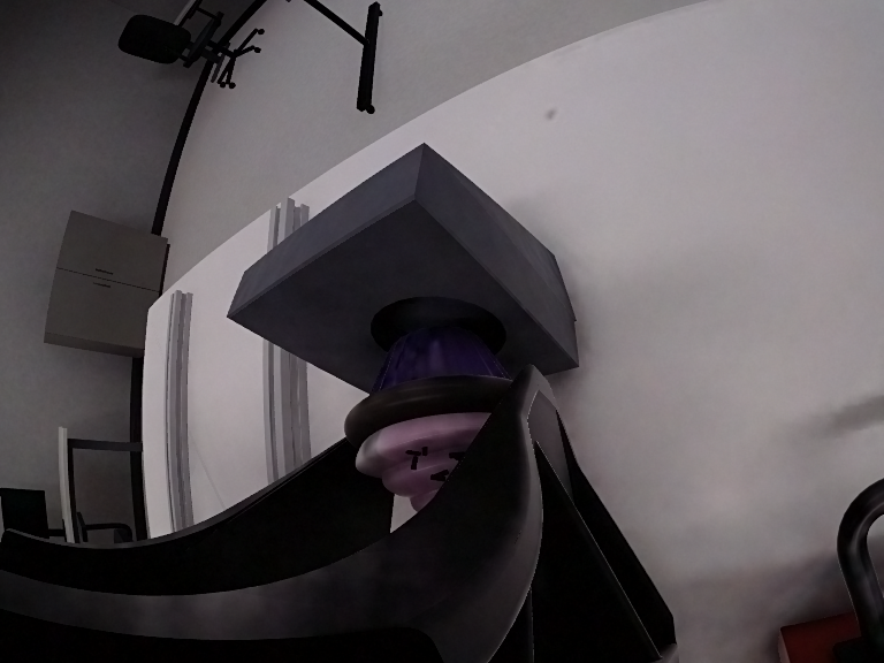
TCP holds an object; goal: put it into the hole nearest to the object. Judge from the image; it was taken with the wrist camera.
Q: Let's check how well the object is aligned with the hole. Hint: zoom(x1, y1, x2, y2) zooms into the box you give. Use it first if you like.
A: zoom(270, 270, 520, 520)
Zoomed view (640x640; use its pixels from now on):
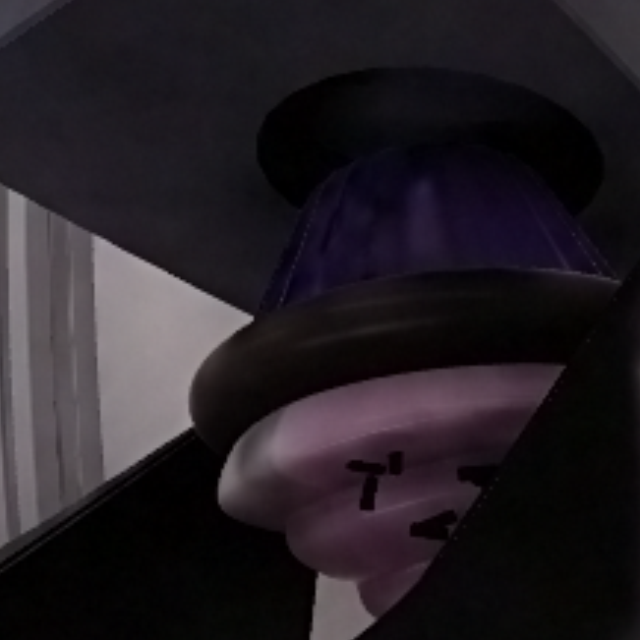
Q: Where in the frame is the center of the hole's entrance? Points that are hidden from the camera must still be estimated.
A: (428, 170)
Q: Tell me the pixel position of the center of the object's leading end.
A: (423, 203)
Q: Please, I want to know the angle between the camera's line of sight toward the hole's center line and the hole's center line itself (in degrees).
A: 59°
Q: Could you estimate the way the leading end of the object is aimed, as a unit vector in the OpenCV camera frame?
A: [-0.11, -0.84, 0.53]
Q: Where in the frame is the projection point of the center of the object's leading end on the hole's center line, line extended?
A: (427, 187)
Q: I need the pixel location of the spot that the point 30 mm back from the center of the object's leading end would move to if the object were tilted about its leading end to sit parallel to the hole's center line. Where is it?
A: (403, 444)
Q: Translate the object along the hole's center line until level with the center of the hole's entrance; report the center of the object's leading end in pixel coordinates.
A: (425, 186)
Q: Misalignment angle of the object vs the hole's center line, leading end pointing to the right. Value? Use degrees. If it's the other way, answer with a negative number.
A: -10
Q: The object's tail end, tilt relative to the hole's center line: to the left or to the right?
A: right
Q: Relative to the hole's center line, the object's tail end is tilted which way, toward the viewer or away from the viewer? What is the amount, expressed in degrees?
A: toward, 1°
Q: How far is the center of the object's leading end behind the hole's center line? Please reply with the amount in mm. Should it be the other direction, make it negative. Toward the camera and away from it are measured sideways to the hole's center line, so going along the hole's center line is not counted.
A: 3.8
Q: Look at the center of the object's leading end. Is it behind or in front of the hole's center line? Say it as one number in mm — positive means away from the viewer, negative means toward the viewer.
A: 3.8
